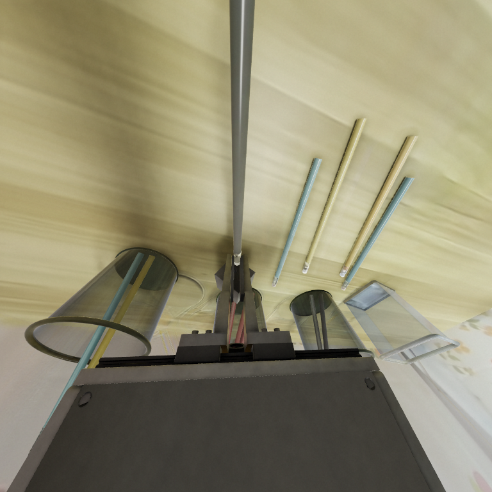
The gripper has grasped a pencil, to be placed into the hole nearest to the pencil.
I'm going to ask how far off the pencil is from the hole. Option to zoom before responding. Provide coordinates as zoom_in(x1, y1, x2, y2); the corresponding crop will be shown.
zoom_in(180, 230, 280, 330)
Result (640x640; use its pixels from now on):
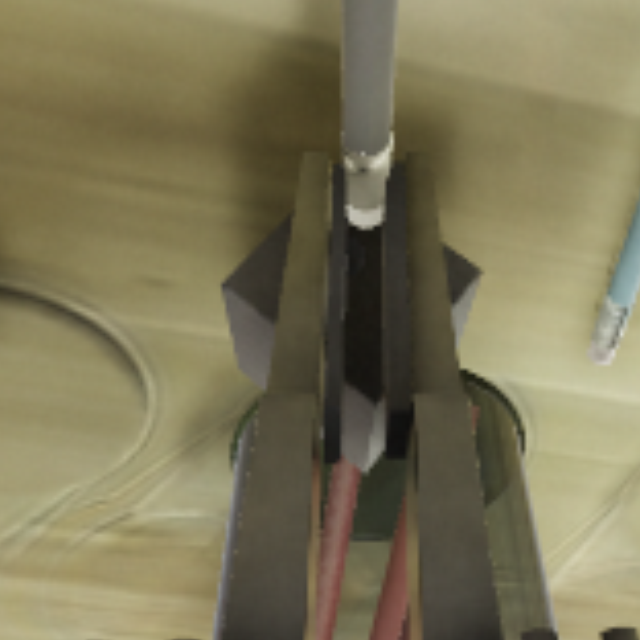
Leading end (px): (365, 212)
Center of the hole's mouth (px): (343, 255)
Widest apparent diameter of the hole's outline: 46 px
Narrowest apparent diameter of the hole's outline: 41 px
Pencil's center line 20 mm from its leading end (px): (366, 146)
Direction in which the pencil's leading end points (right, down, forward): [-0.06, 0.59, 0.80]
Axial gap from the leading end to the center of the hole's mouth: 18.0 mm
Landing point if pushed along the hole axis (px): (361, 260)
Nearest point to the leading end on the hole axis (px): (345, 207)

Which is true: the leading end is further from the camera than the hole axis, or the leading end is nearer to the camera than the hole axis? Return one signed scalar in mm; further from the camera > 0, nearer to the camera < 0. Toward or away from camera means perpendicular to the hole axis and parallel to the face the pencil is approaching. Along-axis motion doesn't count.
-0.8
